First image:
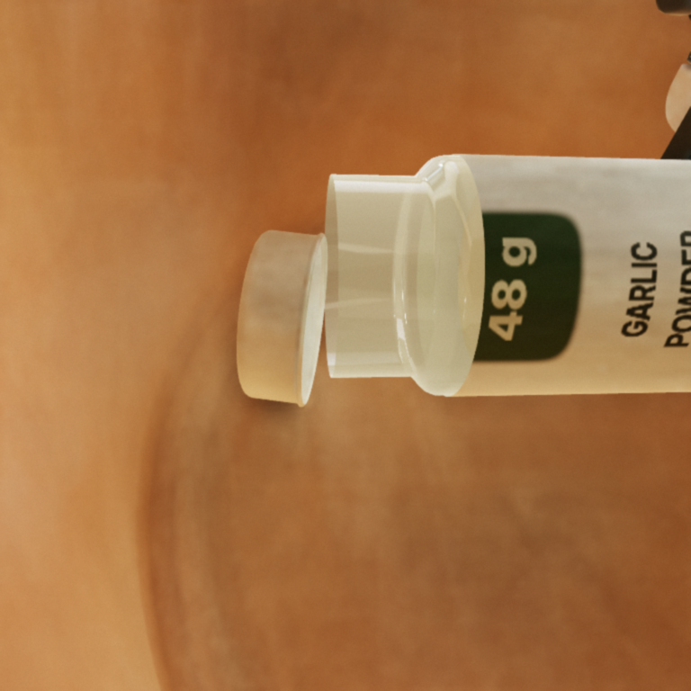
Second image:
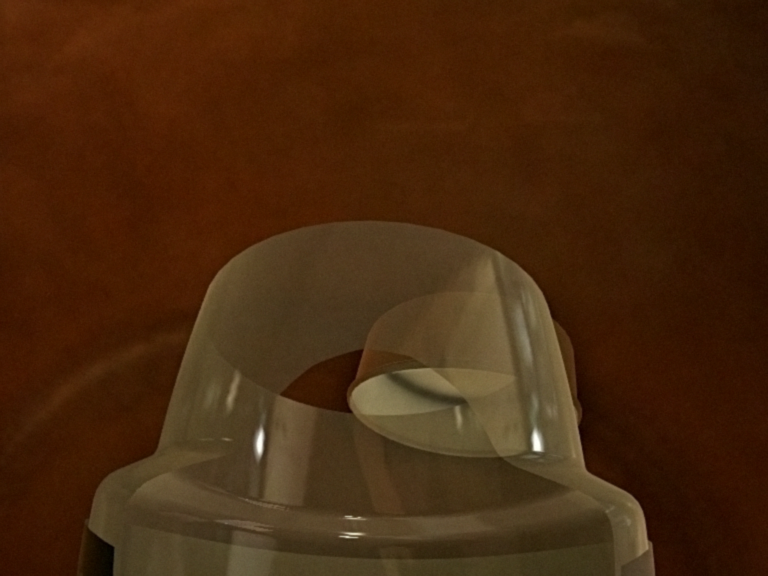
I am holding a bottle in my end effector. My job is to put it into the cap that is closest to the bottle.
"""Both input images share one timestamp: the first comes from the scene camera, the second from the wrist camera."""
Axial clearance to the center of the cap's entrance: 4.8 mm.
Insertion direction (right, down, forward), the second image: [0.21, -0.74, 0.64]
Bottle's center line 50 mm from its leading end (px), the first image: (593, 278)
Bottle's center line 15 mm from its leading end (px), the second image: (369, 503)
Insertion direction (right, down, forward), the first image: [-0.99, -0.12, 0.04]
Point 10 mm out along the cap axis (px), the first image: (356, 325)
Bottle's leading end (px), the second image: (374, 356)
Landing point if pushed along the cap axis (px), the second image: (384, 319)
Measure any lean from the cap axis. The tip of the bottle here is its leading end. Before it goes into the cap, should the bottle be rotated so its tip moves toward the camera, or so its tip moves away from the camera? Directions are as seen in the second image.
It should be rotated so its tip moves away from the camera.
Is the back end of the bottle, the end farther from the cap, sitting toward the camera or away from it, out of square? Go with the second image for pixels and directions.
Away from it
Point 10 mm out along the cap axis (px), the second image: (454, 479)
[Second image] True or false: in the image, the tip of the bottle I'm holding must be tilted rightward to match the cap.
True
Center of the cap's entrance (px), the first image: (314, 320)
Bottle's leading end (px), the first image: (330, 278)
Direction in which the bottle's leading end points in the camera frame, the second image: [0.02, -0.77, 0.64]
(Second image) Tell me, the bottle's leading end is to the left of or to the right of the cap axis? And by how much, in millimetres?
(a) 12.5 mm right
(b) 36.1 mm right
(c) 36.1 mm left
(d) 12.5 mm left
d
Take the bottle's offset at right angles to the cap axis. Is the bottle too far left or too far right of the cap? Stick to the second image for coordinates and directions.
left
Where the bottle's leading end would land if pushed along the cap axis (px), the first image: (303, 275)
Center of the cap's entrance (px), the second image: (462, 423)
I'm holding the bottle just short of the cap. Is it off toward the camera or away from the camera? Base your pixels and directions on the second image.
It's off toward the camera.
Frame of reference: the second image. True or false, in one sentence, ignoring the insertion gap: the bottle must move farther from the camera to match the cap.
True, it must move farther from the camera.
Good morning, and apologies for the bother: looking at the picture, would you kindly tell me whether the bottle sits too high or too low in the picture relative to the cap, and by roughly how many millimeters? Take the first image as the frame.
Too high, by 9.0 mm
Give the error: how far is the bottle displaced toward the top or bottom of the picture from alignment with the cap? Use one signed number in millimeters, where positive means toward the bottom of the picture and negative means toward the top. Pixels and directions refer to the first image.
-9.0 mm
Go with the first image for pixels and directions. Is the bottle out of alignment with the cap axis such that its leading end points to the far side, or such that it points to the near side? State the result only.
Near side
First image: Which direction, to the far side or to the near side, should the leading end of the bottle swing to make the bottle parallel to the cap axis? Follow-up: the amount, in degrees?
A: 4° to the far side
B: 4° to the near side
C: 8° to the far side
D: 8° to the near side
C
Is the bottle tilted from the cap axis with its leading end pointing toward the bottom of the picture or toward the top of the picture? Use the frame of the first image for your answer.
Down
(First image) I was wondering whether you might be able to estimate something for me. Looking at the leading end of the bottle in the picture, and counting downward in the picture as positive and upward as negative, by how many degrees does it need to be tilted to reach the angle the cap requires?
-7°
